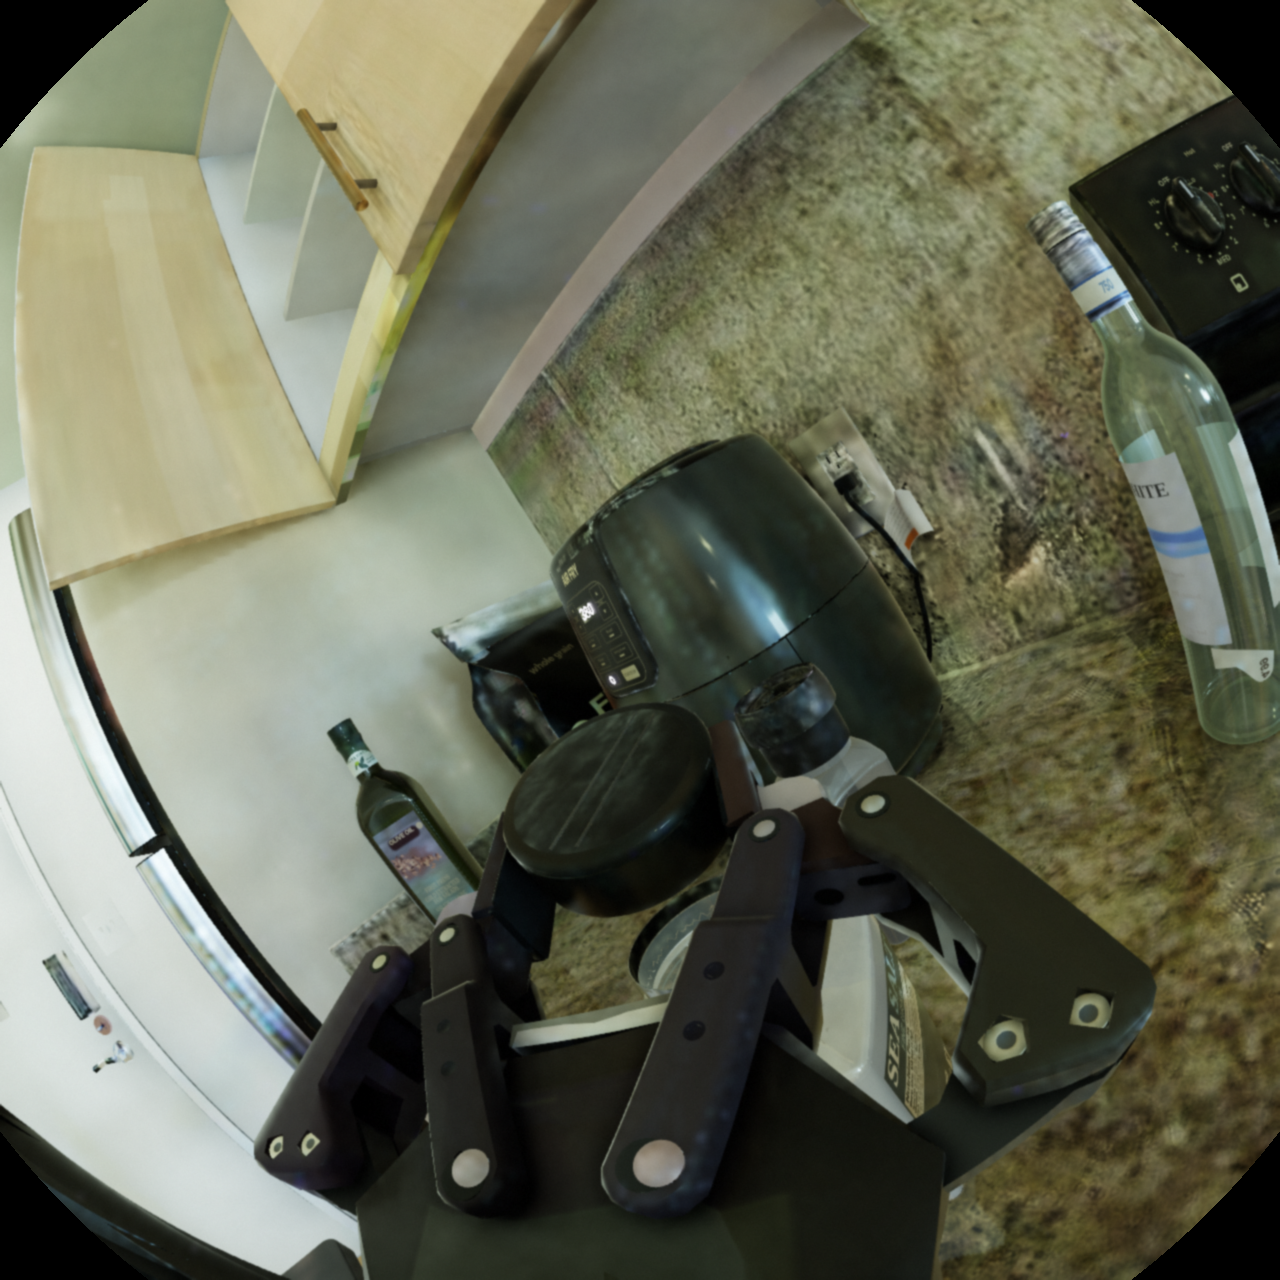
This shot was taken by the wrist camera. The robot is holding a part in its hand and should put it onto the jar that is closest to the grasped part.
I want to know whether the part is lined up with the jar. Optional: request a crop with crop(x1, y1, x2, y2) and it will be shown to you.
crop(440, 720, 850, 1130)
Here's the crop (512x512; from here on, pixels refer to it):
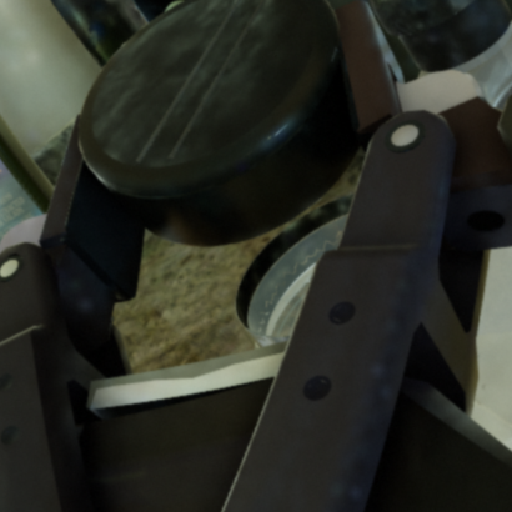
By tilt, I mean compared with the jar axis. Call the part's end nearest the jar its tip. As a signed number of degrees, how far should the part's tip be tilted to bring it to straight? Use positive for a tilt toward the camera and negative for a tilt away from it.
+20°
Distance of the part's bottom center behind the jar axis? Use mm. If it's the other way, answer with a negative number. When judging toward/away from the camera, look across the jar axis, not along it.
-3.4
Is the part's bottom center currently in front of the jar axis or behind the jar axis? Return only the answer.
In front
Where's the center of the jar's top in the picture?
(322, 259)
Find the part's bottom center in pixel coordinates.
(243, 134)
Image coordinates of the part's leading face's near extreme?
(303, 215)
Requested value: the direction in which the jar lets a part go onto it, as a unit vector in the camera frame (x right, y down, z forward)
[0.54, 0.84, 0.07]
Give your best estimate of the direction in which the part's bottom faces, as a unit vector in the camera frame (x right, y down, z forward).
[0.43, 0.81, 0.40]
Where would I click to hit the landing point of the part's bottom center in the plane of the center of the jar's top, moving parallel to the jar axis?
(335, 259)
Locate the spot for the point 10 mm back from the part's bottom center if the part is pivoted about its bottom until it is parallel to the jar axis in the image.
(215, 95)
